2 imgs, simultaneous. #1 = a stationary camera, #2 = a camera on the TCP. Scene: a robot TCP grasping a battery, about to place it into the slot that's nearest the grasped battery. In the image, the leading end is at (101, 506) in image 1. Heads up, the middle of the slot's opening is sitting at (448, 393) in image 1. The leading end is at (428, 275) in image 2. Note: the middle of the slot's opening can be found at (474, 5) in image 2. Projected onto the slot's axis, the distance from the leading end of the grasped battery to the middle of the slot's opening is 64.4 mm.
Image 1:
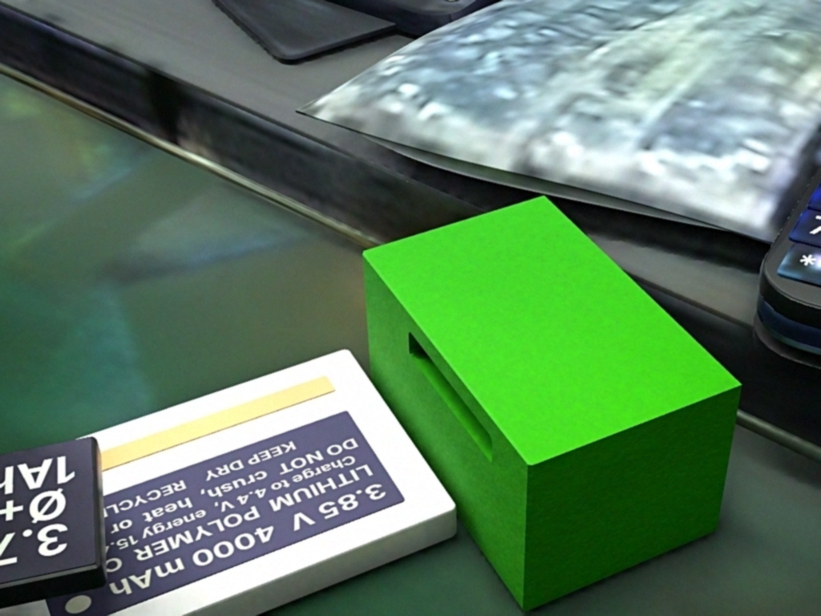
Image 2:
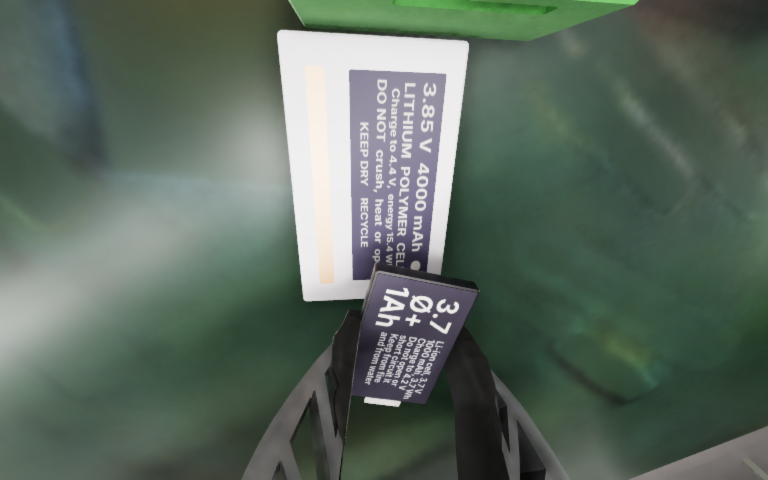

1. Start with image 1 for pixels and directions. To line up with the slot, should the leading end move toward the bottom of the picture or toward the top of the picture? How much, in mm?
1.7 mm down
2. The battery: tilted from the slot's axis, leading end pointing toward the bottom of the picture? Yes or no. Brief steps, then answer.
Leading end at (101, 506)
10 mm back along its center line: (42, 518)
If it were straight, that would be at (43, 527)
The difference has a component of 8.6 px toward the top of the picture
At about 5.98 px/mm, that's 8.6 / 5.98 = 1.4 mm
Its back end leans asin(1.4 / 10) = 8° that way, so its leading end points toward the bottom of the picture
Answer: yes
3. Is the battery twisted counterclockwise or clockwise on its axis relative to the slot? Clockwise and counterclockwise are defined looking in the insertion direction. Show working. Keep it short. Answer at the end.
Across its leading end, its midline runs from (98, 495) to (105, 517)
Matched to the slot, that would run from (98, 495) to (105, 516)
So it's rolled about 2° counterclockwise
Answer: counterclockwise
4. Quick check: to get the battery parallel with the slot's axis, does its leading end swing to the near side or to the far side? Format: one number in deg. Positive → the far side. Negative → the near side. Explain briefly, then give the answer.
If it were straight, the battery would be seen about 87° from end-on
It's seen about 97° from end-on
Its back end leans 97 - 87 = 10° to the far side, so its leading end points to the near side
Answer: 10
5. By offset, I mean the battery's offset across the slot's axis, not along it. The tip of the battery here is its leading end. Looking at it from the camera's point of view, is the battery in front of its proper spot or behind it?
behind
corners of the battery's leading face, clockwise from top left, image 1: (96, 432), (102, 453), (108, 588), (101, 566)
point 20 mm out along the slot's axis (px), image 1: (348, 429)
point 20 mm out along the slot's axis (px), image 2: (460, 112)
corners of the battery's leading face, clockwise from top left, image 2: (375, 260), (476, 281), (482, 290), (375, 270)
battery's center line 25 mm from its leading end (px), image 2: (404, 339)
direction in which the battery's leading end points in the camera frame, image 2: [0.26, -0.88, -0.40]
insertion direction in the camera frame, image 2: [0.03, -0.91, -0.41]
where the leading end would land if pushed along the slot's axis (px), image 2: (458, 6)
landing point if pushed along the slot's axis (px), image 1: (440, 386)
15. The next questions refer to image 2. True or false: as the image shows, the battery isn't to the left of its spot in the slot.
False
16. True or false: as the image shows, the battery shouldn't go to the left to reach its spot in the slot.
True
